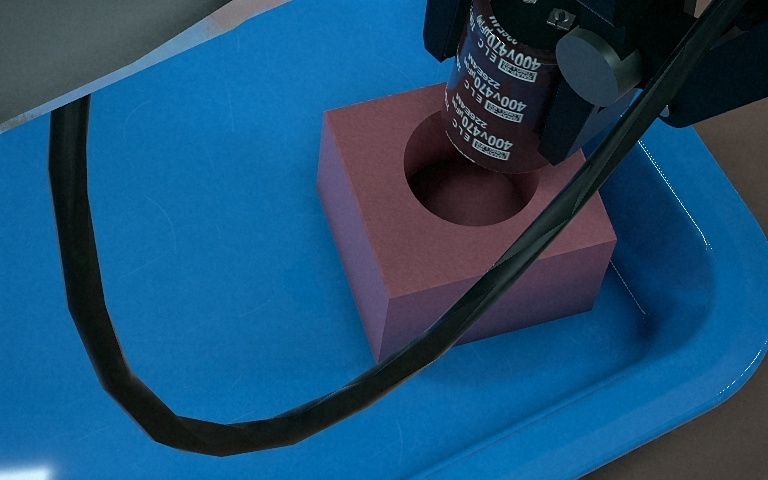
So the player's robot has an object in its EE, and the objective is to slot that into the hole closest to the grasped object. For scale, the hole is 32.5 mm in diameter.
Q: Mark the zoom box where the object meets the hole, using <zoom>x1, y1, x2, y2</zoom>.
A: <zoom>250, 0, 670, 420</zoom>
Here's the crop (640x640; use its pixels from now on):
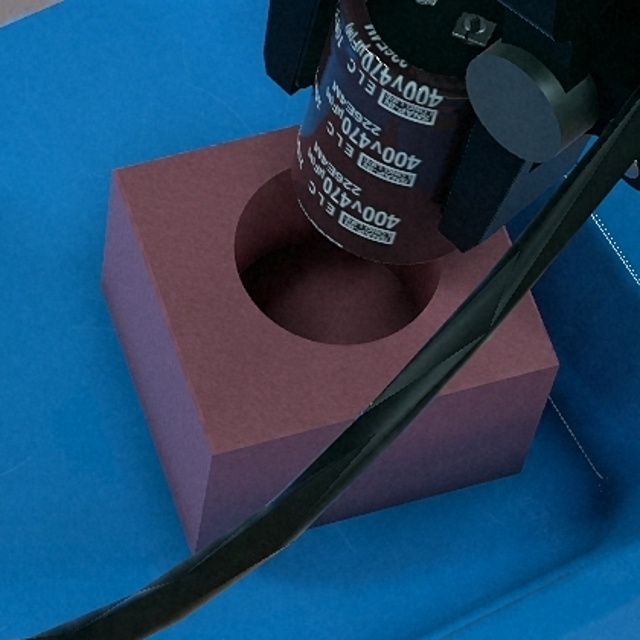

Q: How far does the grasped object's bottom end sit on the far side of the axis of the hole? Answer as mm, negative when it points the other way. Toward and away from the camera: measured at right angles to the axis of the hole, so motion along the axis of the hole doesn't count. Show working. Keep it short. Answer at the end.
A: Leading end at (390, 181), hole at (338, 251)
Gap along the axis ≈ 3.6 mm
Pushed straight in, it lands at (387, 192)
Its miss has a component of 68.3 px away from the camera
Scale that way ≈ 5.62 px/mm
Offset = 68.3 / 5.62 = 12.2 mm
So: 12.2

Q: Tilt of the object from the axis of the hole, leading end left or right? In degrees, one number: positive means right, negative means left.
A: -3

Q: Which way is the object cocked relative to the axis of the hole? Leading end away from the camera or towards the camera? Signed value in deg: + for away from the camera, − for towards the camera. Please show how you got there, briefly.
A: If it were straight, the object would be seen about 30° from end-on
It's seen about 35° from end-on
Its back end leans 35 - 30 = 5° away from the camera, so its leading end points towards the camera
So: -5

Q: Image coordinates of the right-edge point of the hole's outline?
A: (441, 275)

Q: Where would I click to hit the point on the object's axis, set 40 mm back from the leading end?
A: (441, 32)

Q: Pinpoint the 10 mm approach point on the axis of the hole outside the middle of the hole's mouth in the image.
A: (345, 220)

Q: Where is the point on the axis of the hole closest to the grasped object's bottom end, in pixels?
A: (341, 240)

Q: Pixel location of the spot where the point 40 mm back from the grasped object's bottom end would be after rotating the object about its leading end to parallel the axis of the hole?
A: (422, 47)
